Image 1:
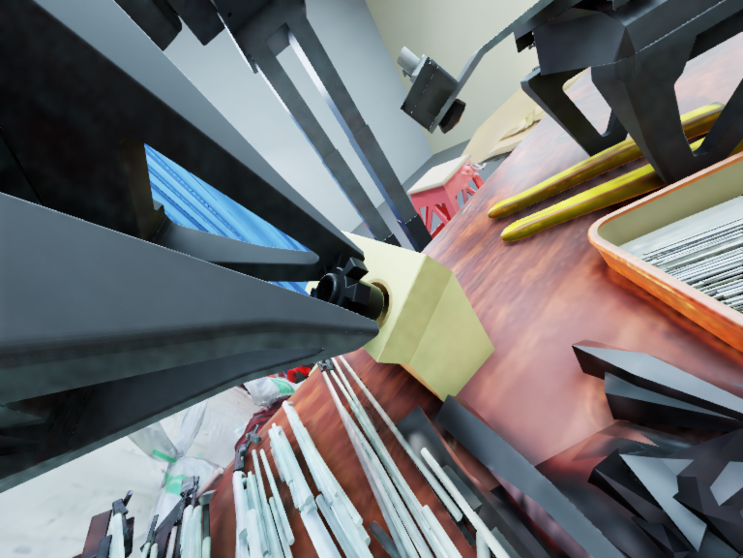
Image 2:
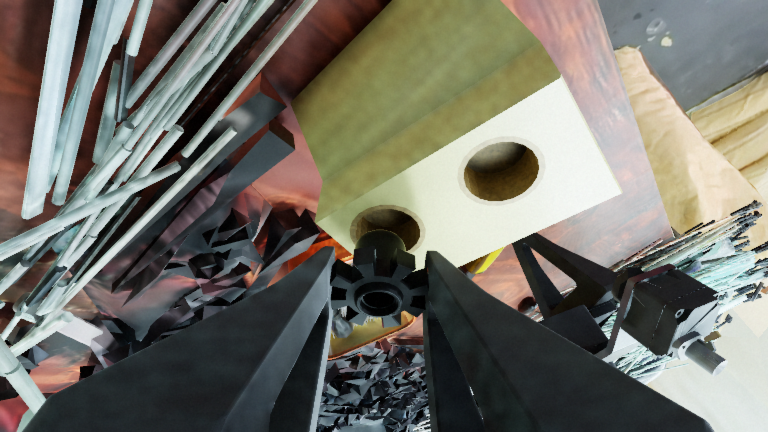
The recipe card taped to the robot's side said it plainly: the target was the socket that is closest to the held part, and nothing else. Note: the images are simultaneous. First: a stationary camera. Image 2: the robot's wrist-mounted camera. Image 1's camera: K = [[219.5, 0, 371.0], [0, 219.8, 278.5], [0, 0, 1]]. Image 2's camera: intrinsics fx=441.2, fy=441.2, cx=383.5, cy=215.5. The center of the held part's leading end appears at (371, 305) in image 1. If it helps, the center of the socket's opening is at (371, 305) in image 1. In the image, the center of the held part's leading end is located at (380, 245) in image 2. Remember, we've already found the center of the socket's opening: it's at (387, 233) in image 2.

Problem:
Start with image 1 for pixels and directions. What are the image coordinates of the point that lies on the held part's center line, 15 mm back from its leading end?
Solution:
(337, 295)
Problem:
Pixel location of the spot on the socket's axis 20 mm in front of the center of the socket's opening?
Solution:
(326, 291)
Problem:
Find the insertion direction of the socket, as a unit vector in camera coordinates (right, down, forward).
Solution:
[0.71, 0.29, 0.64]
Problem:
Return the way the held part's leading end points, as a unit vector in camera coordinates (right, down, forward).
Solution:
[0.72, 0.28, 0.63]
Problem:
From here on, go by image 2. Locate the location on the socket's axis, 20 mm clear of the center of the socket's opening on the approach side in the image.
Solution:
(386, 290)
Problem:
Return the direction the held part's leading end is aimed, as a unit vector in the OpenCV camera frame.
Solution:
[0.02, -0.66, 0.75]
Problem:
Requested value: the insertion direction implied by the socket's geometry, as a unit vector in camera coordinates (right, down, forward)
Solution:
[0.02, -0.67, 0.74]
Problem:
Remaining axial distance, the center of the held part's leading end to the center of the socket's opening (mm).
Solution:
3 mm
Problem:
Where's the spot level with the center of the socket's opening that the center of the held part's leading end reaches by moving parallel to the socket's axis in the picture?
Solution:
(380, 239)
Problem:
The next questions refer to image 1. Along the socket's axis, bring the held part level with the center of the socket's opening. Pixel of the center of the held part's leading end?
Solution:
(376, 306)
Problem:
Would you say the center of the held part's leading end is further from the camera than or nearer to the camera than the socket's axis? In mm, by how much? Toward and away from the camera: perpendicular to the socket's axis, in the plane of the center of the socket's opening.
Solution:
Nearer, 3 mm
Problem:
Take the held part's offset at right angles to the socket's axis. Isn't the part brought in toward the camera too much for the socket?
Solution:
Yes
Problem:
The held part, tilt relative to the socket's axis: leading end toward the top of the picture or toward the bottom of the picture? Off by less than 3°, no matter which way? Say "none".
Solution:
none
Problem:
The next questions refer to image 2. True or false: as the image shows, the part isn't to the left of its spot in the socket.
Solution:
False
